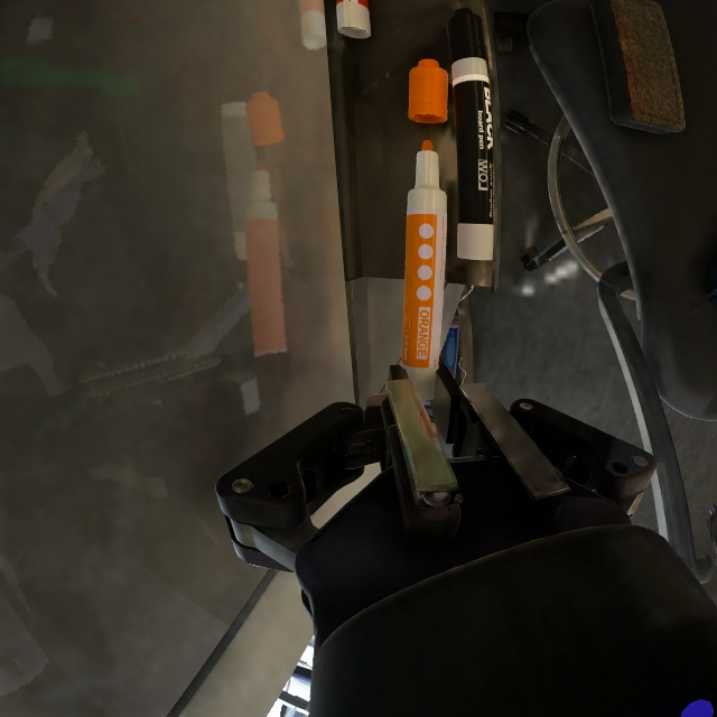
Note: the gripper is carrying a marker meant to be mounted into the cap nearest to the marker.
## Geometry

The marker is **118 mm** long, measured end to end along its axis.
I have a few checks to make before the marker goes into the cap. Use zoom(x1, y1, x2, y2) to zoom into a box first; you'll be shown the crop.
zoom(380, 70, 530, 220)
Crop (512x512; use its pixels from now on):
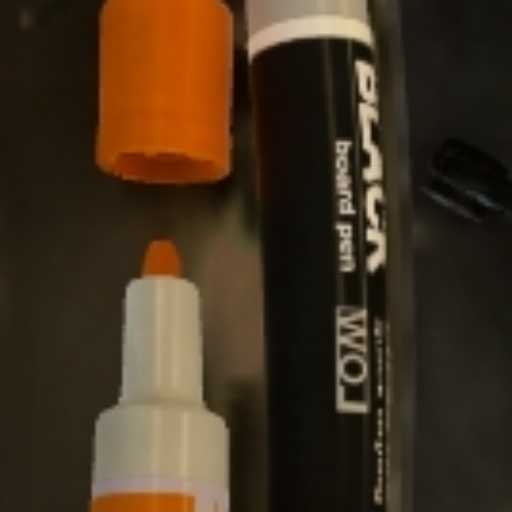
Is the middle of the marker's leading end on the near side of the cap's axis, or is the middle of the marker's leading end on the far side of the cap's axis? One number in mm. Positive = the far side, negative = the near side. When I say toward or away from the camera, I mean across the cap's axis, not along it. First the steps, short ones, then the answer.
Leading end at [162, 242], cap at [163, 168]
Gap along the axis ≈ 12.4 mm
Pushed straight in, it lands at [165, 155]
Its miss has a component of 13.0 px to the near side
Scale that way ≈ 1.85 px/mm
Offset = 13.0 / 1.85 = 7.0 mm
=> -7.0
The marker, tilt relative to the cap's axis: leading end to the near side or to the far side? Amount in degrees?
far side, 10 degrees
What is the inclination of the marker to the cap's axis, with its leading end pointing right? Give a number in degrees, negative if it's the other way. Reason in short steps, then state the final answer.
Leading end at [162, 242]
30 mm back along its center line: [161, 458]
If it were straight, that would be at [152, 462]
The difference has a component of 8.3 px right
At about 7.79 px/mm, that's 8.3 / 7.79 = 1.1 mm
Its back end leans asin(1.1 / 30) = 2° that way, so its leading end points left
=> -2
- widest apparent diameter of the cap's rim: 103 px
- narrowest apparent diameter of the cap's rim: 25 px
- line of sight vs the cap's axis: 75 degrees
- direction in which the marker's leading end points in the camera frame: [0.03, -0.97, -0.24]
